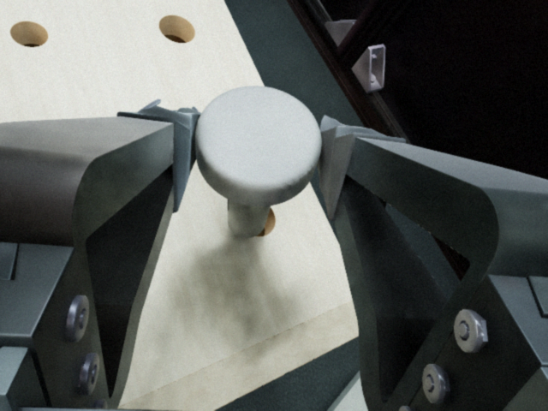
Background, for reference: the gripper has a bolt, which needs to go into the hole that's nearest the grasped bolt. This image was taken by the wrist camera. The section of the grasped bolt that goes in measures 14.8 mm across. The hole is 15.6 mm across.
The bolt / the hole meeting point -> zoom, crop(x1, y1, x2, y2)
crop(170, 80, 380, 290)
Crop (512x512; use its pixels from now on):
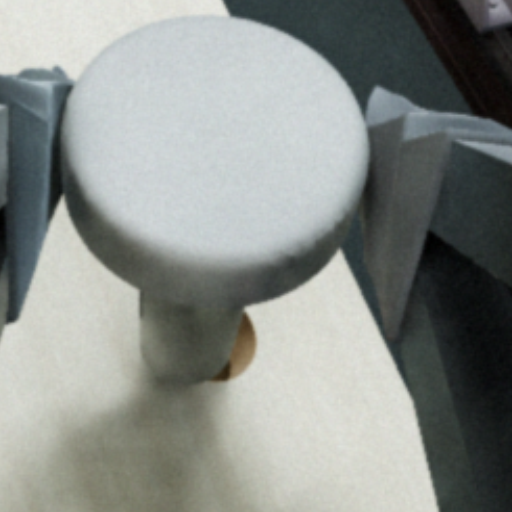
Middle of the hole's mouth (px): (211, 335)
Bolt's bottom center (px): (185, 343)
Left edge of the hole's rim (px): (163, 328)
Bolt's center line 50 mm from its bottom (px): (215, 154)
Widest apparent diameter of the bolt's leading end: 93 px
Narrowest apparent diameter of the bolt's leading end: 84 px
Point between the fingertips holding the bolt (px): (215, 108)
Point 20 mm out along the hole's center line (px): (257, 283)
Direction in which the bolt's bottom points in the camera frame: [-0.12, 0.46, 0.88]
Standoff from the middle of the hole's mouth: 2.2 mm
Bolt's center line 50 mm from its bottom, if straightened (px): (321, 181)
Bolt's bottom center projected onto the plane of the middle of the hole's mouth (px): (181, 348)
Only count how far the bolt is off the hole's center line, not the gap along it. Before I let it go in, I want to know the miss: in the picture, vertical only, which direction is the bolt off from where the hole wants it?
Down
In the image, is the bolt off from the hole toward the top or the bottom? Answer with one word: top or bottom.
bottom
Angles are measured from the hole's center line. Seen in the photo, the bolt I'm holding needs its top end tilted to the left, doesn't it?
No
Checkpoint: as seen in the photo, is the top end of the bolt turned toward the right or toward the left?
left
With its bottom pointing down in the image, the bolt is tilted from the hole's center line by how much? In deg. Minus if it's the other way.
+1.9
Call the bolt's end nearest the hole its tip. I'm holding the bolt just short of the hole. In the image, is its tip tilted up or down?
Down
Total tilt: 14.4 degrees
